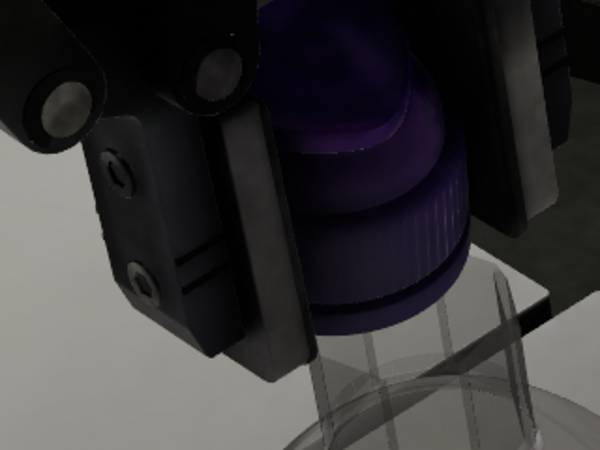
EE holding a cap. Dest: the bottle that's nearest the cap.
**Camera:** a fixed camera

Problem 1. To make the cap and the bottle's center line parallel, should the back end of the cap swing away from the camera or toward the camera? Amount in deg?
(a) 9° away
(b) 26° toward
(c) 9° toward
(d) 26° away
a
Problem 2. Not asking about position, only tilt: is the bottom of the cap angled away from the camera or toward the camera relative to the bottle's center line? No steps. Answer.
away
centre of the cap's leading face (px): (332, 238)
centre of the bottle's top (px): (406, 312)
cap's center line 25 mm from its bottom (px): (325, 80)
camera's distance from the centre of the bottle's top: 44.1 cm
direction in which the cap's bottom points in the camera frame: [0.05, 0.68, 0.73]
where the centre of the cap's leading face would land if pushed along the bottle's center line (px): (347, 325)
